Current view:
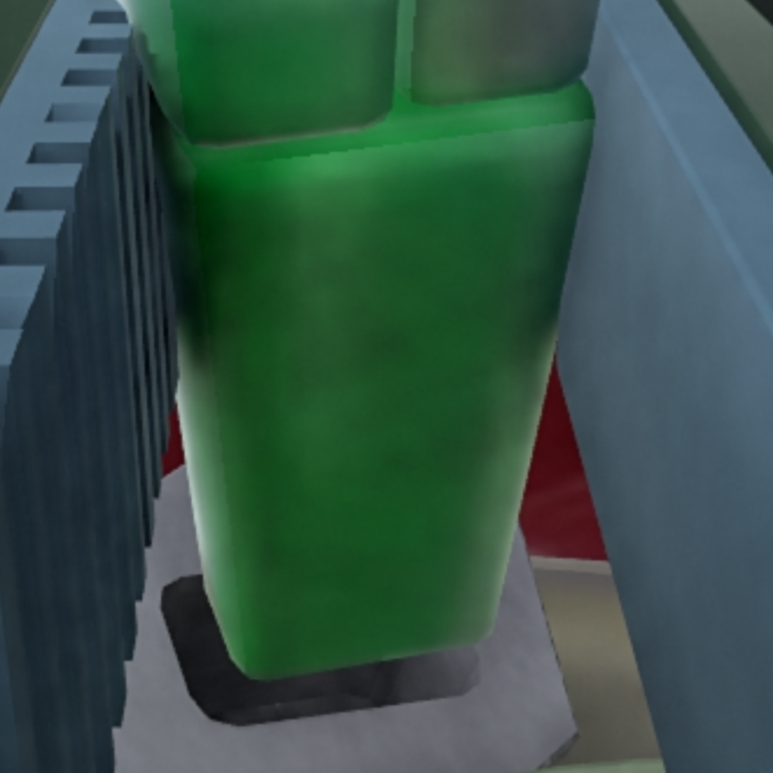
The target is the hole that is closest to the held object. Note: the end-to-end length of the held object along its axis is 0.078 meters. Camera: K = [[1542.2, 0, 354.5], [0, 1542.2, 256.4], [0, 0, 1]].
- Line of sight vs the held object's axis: 23°
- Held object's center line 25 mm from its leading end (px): (357, 470)

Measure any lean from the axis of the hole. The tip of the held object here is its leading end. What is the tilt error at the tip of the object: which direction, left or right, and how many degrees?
Right, 6°

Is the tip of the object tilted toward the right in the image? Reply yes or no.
yes
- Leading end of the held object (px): (347, 615)
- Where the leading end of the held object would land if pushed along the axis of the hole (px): (343, 630)
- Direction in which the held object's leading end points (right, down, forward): [-0.03, 0.59, 0.81]
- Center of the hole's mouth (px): (320, 635)
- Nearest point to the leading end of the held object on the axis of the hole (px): (325, 620)

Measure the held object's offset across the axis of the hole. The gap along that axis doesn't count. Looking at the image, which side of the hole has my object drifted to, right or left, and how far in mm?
Right, 1.6 mm

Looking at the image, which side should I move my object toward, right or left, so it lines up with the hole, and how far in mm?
Left, 1.6 mm

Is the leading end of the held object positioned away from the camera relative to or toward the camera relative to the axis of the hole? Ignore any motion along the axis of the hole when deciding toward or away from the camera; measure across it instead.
Away

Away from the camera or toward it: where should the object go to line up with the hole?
Toward it
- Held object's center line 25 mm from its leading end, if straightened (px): (394, 472)
